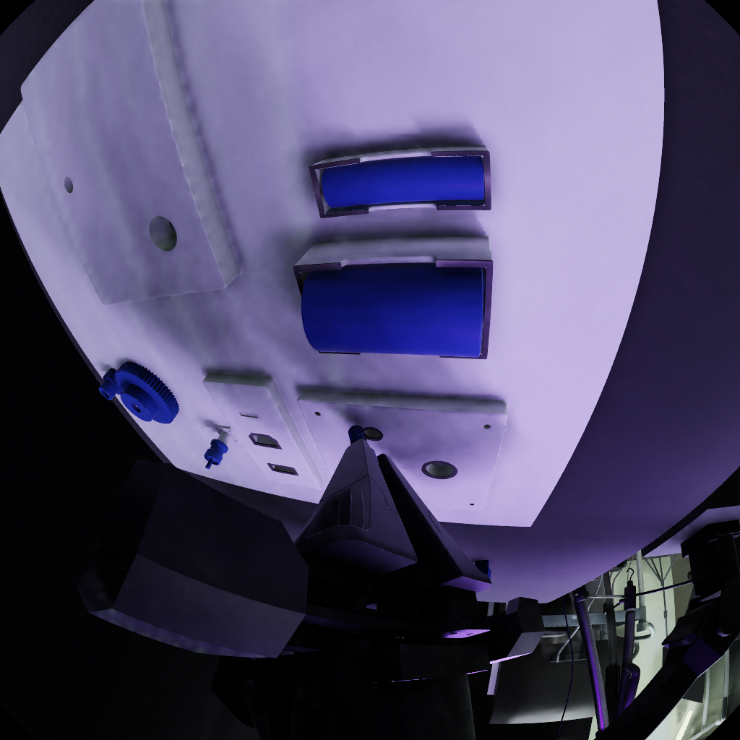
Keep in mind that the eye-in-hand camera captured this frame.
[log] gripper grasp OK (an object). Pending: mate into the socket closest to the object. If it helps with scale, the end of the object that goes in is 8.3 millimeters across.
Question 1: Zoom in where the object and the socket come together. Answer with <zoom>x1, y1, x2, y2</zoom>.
<zoom>310, 370, 410, 470</zoom>
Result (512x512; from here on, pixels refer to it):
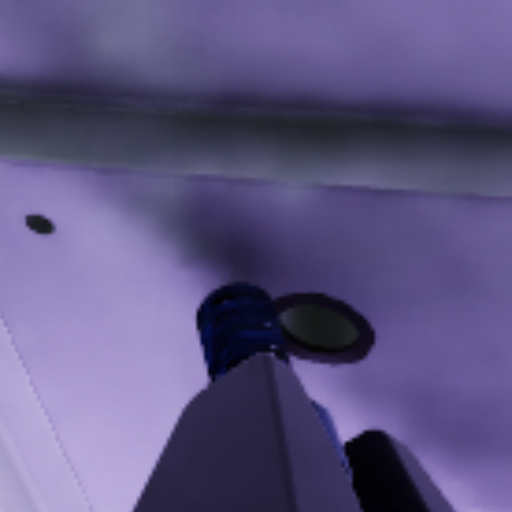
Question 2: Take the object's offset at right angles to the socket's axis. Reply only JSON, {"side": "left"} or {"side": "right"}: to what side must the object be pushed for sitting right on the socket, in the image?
{"side": "right"}
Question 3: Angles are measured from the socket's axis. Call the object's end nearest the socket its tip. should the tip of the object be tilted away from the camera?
no
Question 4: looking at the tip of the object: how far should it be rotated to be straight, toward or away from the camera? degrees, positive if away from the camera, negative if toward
-21°
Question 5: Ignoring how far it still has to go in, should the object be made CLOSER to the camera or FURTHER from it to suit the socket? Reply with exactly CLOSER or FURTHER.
FURTHER
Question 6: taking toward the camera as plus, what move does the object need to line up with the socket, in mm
-5 mm
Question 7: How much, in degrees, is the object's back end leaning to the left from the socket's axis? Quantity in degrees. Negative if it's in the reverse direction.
-20
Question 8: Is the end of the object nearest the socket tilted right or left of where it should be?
left
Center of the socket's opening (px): (318, 330)
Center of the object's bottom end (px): (234, 314)
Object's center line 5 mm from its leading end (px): (242, 343)
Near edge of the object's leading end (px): (238, 281)
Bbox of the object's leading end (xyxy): [194, 281, 273, 345]
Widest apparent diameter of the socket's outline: 81 px
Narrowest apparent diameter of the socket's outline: 45 px
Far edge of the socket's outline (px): (310, 351)
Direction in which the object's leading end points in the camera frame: [-0.20, -0.46, 0.87]
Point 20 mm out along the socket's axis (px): (273, 485)
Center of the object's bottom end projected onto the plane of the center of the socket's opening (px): (245, 280)
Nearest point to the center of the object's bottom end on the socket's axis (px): (308, 364)
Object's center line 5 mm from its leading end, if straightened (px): (222, 352)
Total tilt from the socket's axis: 29°
